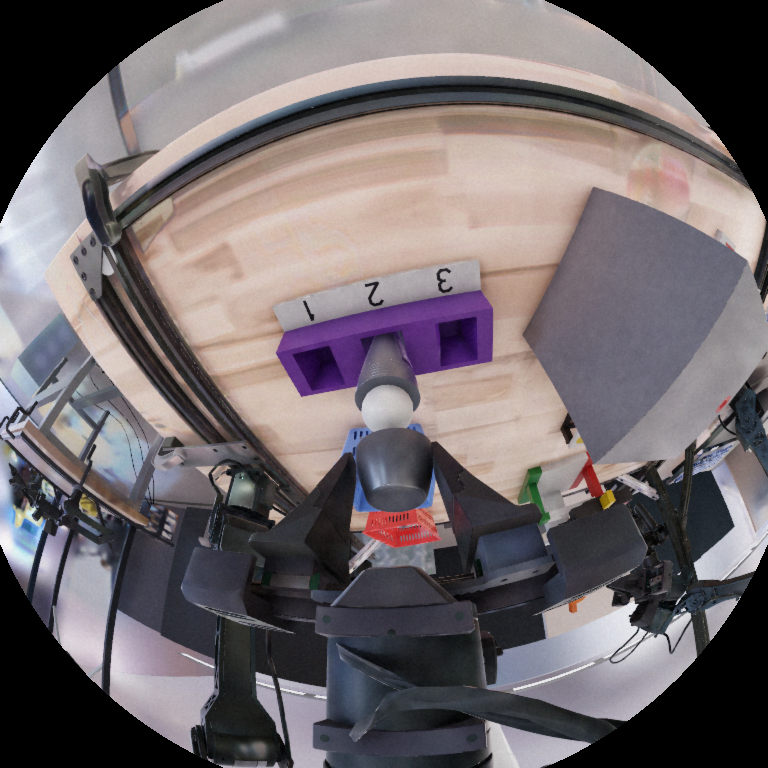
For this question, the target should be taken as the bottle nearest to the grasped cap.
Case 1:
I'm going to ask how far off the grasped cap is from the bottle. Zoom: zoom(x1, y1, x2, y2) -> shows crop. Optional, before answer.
zoom(330, 400, 450, 520)
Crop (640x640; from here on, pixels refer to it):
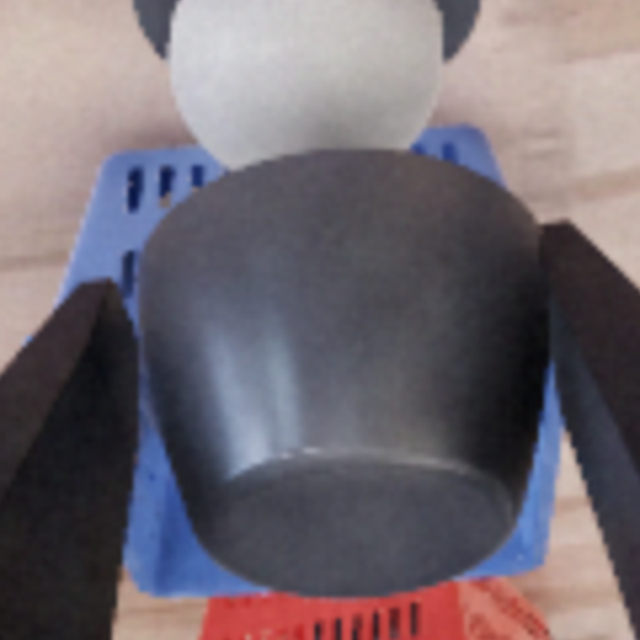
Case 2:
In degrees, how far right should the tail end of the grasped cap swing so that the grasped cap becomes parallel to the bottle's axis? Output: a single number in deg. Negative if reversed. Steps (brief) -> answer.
Leading end at [343, 284]
30 mm back along its center line: [359, 526]
If it were straight, that would be at [358, 538]
The difference has a component of 1.4 px right
At about 10.32 px/mm, that's 1.4 / 10.32 = 0.1 mm
Its tail end leans asin(0.1 / 30) = 0° that way
Answer: 0
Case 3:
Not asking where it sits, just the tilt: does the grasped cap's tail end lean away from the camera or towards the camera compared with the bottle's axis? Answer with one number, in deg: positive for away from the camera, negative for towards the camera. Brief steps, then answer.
Leading end at [343, 284]
30 mm back along its center line: [359, 526]
If it were straight, that would be at [358, 538]
The difference has a component of 10.7 px towards the camera
At about 3.92 px/mm, that's 10.7 / 3.92 = 2.7 mm
Its tail end leans asin(2.7 / 30) = 5° that way, so its leading end points away from the camera
Answer: -5
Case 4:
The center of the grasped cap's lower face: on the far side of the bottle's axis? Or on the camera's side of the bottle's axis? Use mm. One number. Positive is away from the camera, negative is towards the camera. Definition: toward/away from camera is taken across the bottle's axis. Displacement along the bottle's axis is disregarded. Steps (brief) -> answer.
Leading end at [343, 284], bottle at [310, 163]
Gap along the axis ≈ 16.7 mm
Pushed straight on, it lands at [336, 162]
Its miss has a component of 0.2 px towards the camera
Scale that way ≈ 5.18 px/mm
Offset = 0.2 / 5.18 = 0.0 mm
Answer: 0.0
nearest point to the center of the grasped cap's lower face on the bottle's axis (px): [315, 286]
